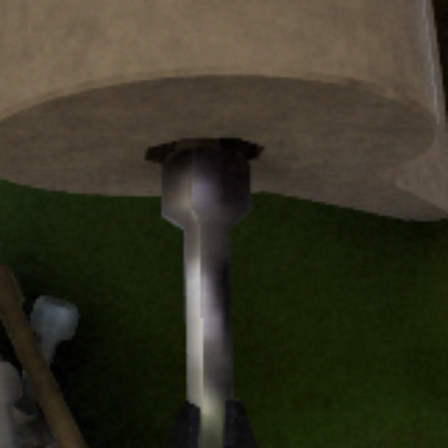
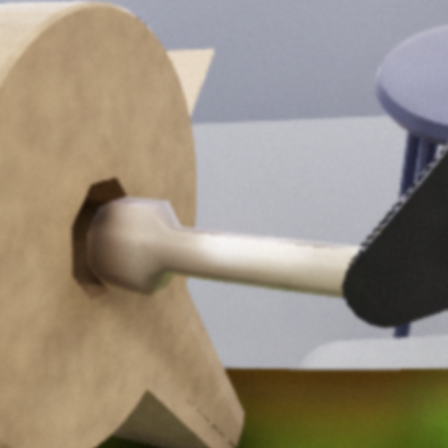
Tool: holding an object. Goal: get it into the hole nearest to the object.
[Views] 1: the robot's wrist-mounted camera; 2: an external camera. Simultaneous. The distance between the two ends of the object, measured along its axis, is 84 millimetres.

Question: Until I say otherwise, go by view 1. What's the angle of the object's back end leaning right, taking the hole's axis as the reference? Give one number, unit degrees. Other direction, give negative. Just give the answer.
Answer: -1.0
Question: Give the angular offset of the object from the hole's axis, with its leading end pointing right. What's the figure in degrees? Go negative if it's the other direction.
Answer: +1.0
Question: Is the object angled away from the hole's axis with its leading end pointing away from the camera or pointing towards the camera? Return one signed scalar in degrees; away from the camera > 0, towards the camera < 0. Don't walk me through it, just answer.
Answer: +0.7
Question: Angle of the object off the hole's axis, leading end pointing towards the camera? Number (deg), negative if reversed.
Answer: -0.7
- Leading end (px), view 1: (204, 156)
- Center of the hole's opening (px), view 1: (204, 153)
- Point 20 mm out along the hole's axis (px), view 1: (211, 317)
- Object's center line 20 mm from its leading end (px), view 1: (208, 320)
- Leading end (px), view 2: (106, 240)
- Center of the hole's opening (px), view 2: (103, 238)
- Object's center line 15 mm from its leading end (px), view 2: (223, 256)
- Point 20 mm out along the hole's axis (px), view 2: (263, 260)
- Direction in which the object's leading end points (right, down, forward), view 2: [-0.87, -0.05, 0.48]
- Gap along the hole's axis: 0.4 mm
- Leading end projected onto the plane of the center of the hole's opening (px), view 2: (103, 240)
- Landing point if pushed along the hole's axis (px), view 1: (204, 153)
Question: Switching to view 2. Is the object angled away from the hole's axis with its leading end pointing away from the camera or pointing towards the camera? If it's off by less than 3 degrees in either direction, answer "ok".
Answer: ok
